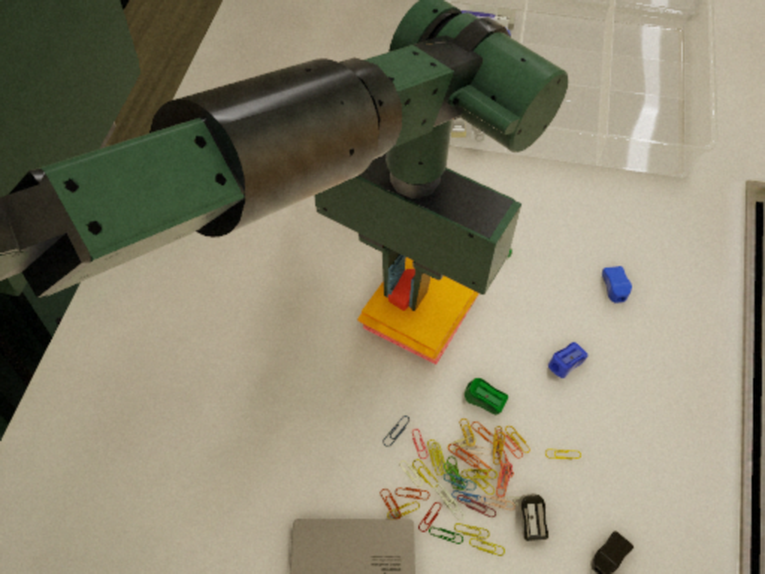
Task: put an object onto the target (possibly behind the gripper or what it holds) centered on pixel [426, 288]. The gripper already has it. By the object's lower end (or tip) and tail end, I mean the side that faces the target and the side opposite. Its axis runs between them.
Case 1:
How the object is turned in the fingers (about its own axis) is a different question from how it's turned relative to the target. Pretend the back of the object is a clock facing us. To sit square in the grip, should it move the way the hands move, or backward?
It should move backward, 6.2°.
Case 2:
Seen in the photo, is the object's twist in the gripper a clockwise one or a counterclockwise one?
It's a clockwise twist.
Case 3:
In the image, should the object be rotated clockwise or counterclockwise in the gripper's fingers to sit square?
counterclockwise
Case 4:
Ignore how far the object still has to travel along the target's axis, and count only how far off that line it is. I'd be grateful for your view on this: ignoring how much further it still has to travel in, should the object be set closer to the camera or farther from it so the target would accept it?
farther
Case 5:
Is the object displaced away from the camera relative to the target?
No
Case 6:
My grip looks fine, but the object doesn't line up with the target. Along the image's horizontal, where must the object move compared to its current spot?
To the right of it.
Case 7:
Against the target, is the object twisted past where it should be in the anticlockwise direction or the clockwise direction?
clockwise
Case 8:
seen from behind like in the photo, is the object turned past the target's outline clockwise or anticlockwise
clockwise
